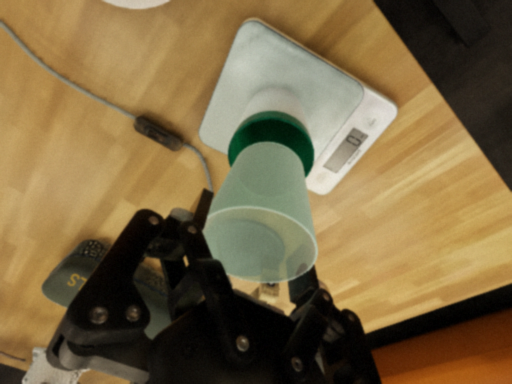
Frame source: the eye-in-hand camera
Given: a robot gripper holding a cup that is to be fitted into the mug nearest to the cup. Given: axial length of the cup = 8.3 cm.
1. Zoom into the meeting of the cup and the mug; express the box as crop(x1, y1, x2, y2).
crop(140, 80, 390, 330)
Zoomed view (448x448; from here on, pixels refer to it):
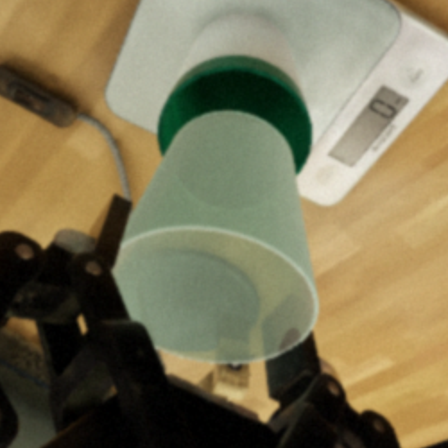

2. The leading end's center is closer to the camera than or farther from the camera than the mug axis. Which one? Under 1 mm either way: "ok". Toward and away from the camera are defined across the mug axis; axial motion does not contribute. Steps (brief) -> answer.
Leading end at (230, 163), mug at (233, 141)
Gap along the axis ≈ 9.3 mm
Pushed straight in, it lands at (231, 153)
Its miss has a component of 11.6 px farther from the camera
Scale that way ≈ 1.78 px/mm
Offset = 11.6 / 1.78 = 6.5 mm
So: farther

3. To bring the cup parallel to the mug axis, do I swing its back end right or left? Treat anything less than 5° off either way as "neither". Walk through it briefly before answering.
Leading end at (230, 163)
50 mm back along its center line: (217, 238)
If it were straight, that would be at (224, 232)
The difference has a component of 6.5 px left
At about 2.54 px/mm, that's 6.5 / 2.54 = 2.6 mm
Its back end leans asin(2.6 / 50) = 3° that way, so its leading end points right
So: neither

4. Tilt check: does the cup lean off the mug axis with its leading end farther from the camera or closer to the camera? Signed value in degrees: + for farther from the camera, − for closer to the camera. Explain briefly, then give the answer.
Leading end at (230, 163)
50 mm back along its center line: (217, 238)
If it were straight, that would be at (224, 232)
The difference has a component of 7.5 px farther from the camera
At about 1.91 px/mm, that's 7.5 / 1.91 = 3.9 mm
Its back end leans asin(3.9 / 50) = 4° that way, so its leading end points closer to the camera
So: -4
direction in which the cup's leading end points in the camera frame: [0.14, -0.66, 0.74]
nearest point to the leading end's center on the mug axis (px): (232, 151)
